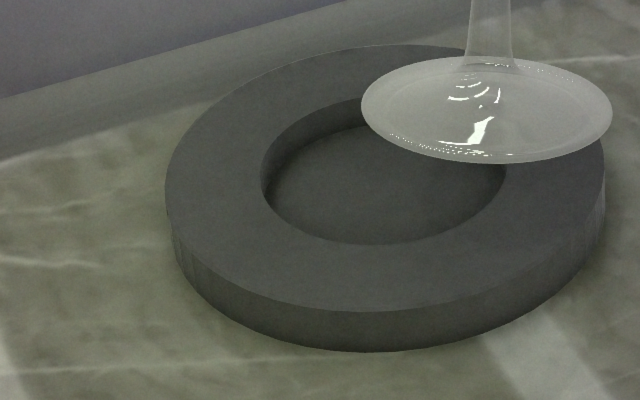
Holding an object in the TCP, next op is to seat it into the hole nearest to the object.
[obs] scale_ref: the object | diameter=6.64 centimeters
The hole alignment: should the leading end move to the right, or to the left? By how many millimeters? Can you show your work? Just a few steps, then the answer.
Leading end at (486, 112), hole at (383, 167)
Gap along the axis ≈ 22.6 mm
Pushed straight in, it lands at (490, 180)
Its miss has a component of 105.9 px to the right
Scale that way ≈ 3.68 px/mm
Offset = 105.9 / 3.68 = 28.8 mm
Answer: 28.8 mm left
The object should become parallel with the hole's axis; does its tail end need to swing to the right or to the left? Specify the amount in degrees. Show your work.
Leading end at (486, 112)
20 mm back along its center line: (489, 42)
If it were straight, that would be at (482, 50)
The difference has a component of 7.4 px to the right
At about 3.84 px/mm, that's 7.4 / 3.84 = 1.9 mm
Its tail end leans asin(1.9 / 20) = 5° that way, so its leading end points to the left
Answer: 5° left
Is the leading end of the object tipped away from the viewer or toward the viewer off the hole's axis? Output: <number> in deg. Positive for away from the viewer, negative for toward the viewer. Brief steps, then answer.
If it were straight, the object would be seen about 54° from end-on
It's seen about 66° from end-on
Its tail end leans 66 - 54 = 12° away from the viewer, so its leading end points toward the viewer
Answer: -12
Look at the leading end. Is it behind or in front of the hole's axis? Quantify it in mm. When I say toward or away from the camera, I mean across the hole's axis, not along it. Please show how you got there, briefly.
Leading end at (486, 112), hole at (383, 167)
Gap along the axis ≈ 22.6 mm
Pushed straight in, it lands at (490, 180)
Its miss has a component of 21.0 px toward the viewer
Scale that way ≈ 2.22 px/mm
Offset = 21.0 / 2.22 = 9.5 mm
Answer: 9.5 mm in front
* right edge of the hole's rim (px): (507, 157)
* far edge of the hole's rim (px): (379, 95)
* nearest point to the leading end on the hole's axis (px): (377, 100)
